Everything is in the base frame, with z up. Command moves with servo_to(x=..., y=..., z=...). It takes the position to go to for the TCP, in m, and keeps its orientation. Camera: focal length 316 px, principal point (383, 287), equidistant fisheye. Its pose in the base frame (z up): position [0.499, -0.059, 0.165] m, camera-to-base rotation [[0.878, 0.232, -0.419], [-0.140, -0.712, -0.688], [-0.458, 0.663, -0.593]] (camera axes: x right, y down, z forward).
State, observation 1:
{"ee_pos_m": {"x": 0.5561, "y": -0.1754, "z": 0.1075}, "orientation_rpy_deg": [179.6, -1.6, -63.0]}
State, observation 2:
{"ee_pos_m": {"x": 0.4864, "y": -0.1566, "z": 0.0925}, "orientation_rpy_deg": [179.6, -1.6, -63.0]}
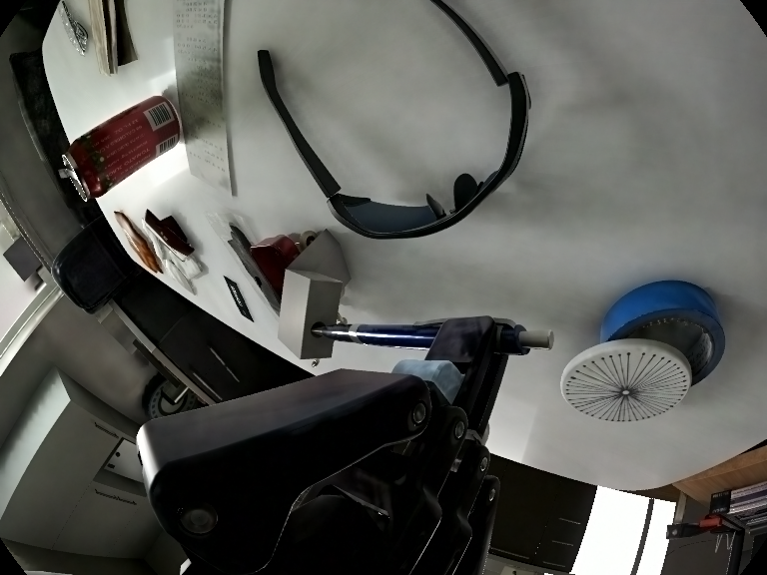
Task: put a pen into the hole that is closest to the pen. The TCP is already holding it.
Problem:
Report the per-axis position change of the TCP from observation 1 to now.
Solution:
{"x": -0.0697, "y": 0.0188, "z": -0.0150}
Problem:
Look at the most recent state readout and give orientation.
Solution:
[179.6, -1.6, -63.0]
